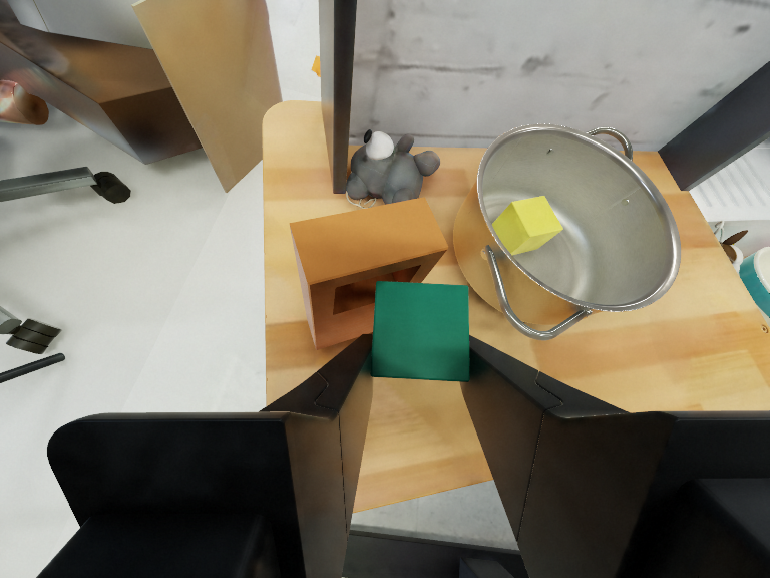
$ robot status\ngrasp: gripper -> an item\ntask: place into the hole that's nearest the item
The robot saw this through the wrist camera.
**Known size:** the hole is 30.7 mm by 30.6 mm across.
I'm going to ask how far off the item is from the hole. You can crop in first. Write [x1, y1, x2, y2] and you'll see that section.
[280, 100, 590, 410]
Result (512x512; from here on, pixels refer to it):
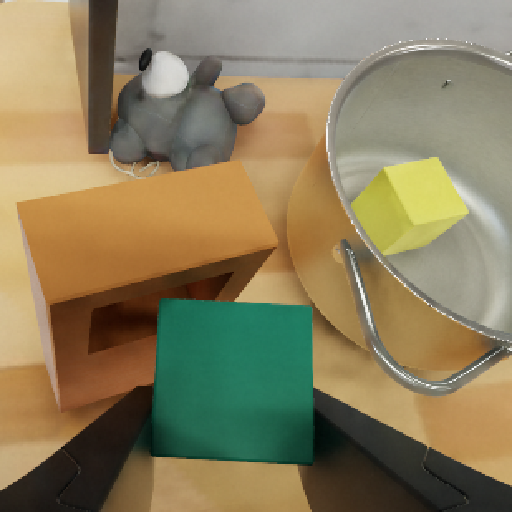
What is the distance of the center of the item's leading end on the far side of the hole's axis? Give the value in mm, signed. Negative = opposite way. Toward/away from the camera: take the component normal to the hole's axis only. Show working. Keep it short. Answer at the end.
Leading end at (228, 317), hole at (155, 316)
Gap along the axis ≈ 7.1 mm
Pushed straight in, it lands at (216, 289)
Its miss has a component of 2.8 px towards the camera
Scale that way ≈ 1.3 px/mm
Offset = 2.8 / 1.3 = 2.2 mm
Answer: -2.2
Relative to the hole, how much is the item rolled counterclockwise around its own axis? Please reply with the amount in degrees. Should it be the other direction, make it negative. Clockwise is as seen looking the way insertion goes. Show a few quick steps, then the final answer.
Across its leading end, its midline runs from (161, 314) to (295, 321)
Matched to the hole, that would run from (162, 311) to (290, 324)
So it's rolled about 12° counterclockwise
Answer: 12
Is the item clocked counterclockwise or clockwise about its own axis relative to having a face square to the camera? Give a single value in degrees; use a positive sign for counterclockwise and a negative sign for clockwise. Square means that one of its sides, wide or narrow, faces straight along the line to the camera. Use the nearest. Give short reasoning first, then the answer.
Across its leading end, its midline runs from (161, 314) to (295, 321)
Square to the camera, that would run from (161, 316) to (296, 319)
So it's rolled about 5° clockwise
Answer: -5
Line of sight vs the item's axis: 77°
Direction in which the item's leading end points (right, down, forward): [0.05, -0.97, 0.24]
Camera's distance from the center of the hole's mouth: 11.3 cm
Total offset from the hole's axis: 15.2 mm
